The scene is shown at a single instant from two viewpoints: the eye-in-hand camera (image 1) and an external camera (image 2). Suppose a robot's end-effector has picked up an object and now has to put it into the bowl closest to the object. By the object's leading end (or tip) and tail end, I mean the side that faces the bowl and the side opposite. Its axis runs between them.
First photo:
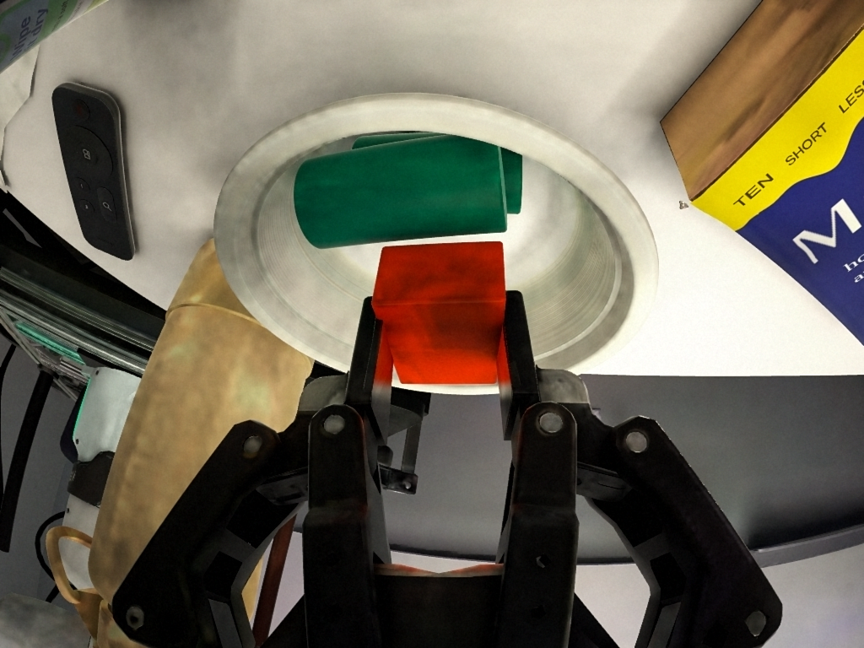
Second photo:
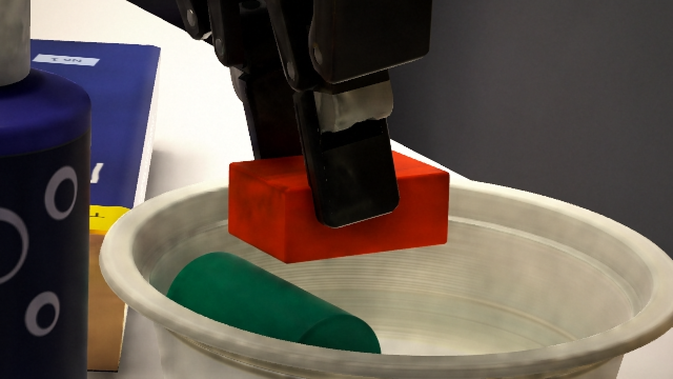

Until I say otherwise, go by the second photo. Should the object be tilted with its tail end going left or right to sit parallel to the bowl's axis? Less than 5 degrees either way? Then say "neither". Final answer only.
neither
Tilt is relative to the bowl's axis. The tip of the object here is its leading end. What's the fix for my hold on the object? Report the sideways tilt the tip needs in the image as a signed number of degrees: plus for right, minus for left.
-2°
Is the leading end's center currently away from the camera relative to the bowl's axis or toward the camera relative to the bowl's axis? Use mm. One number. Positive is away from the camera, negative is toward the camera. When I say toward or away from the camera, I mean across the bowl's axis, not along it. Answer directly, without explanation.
1
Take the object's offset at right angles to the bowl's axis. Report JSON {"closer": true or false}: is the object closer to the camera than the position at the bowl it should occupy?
{"closer": false}
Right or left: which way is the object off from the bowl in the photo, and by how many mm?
Left, 15 mm
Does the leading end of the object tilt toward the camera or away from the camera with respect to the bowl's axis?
Toward
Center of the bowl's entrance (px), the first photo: (426, 307)
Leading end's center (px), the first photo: (446, 295)
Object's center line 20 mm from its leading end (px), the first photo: (443, 351)
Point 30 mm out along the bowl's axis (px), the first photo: (413, 387)
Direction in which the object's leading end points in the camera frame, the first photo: [0.06, -0.84, 0.53]
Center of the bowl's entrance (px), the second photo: (393, 256)
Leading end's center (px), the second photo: (337, 239)
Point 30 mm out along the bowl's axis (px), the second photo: (400, 148)
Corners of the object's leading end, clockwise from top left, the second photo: (227, 233), (388, 215), (447, 245), (281, 266)
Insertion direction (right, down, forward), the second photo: [-0.05, 0.95, 0.30]
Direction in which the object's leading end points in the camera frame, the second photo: [-0.02, 0.97, 0.25]
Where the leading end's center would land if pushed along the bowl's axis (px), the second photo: (336, 251)
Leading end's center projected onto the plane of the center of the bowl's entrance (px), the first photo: (448, 286)
